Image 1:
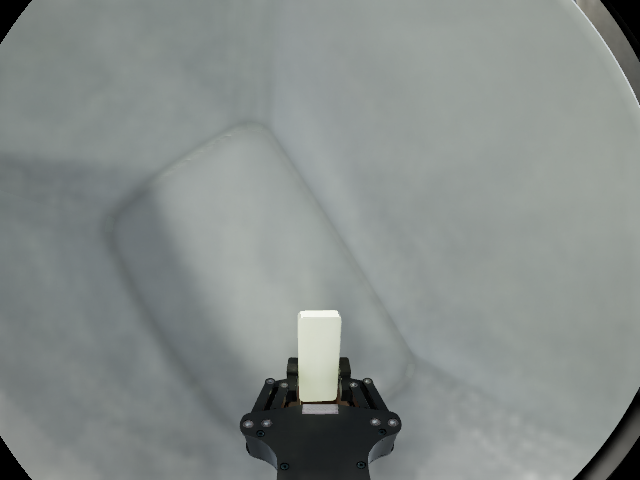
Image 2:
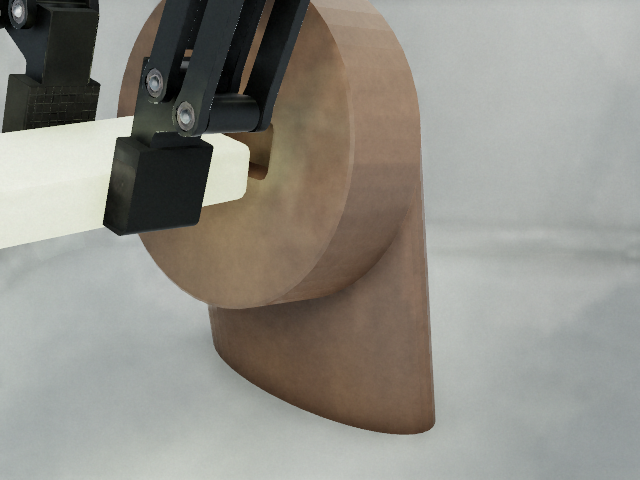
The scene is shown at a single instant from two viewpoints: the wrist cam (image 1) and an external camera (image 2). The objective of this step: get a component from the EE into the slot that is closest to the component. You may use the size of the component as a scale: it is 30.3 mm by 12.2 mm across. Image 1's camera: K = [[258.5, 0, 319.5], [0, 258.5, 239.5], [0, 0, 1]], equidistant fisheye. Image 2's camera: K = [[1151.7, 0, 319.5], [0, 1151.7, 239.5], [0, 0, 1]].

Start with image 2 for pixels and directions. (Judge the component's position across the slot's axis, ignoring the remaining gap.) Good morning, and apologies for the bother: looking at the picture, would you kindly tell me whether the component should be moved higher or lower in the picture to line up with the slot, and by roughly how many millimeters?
Higher, by 3 mm

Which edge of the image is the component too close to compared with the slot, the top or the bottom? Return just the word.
bottom

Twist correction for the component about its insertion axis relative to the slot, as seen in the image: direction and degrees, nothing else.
counterclockwise 5°

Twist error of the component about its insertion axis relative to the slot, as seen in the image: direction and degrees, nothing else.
clockwise 5°

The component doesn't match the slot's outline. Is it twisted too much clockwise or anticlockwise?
clockwise

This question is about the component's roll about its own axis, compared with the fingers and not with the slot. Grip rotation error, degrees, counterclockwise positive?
+3°

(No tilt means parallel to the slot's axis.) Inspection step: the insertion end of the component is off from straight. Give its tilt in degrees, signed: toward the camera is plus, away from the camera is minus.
4°

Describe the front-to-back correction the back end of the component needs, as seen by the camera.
Leaning toward the camera

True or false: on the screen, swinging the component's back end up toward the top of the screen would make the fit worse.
False

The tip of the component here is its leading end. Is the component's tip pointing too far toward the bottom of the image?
No
